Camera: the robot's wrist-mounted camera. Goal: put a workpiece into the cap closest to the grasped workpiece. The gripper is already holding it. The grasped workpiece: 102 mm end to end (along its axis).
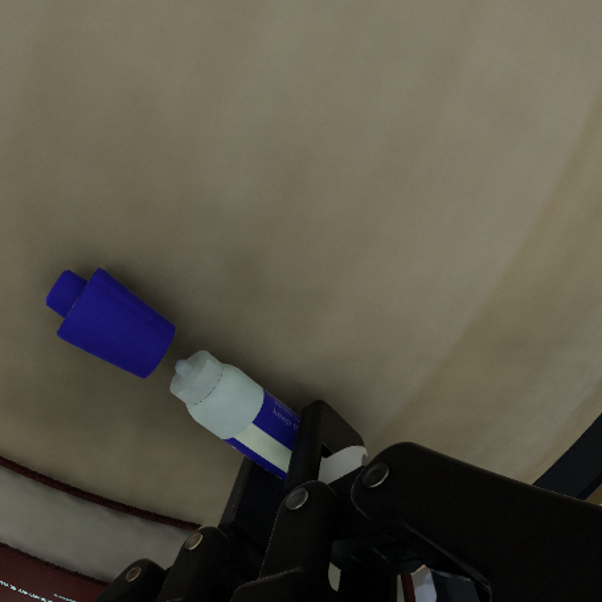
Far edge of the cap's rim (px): (152, 348)
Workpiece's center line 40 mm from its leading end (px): (286, 444)
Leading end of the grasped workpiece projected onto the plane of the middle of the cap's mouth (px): (157, 351)
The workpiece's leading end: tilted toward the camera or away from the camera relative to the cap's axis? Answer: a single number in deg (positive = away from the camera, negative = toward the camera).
-4
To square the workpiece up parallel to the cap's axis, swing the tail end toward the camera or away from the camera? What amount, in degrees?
Toward, 4°
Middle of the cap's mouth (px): (158, 351)
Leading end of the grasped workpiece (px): (177, 362)
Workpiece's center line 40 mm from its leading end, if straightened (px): (303, 427)
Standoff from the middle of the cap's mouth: 5.4 mm
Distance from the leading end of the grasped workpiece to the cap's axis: 0.2 mm
